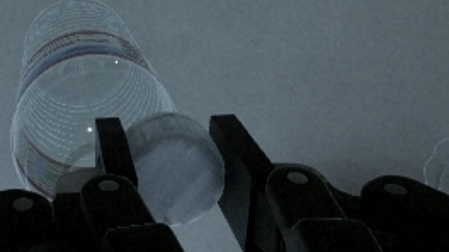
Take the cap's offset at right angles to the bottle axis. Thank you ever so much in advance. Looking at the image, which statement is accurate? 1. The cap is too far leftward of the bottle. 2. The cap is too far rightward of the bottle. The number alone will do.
2

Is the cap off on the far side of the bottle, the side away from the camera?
No

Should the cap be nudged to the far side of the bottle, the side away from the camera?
Yes

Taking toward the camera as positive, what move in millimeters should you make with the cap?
-11.8 mm
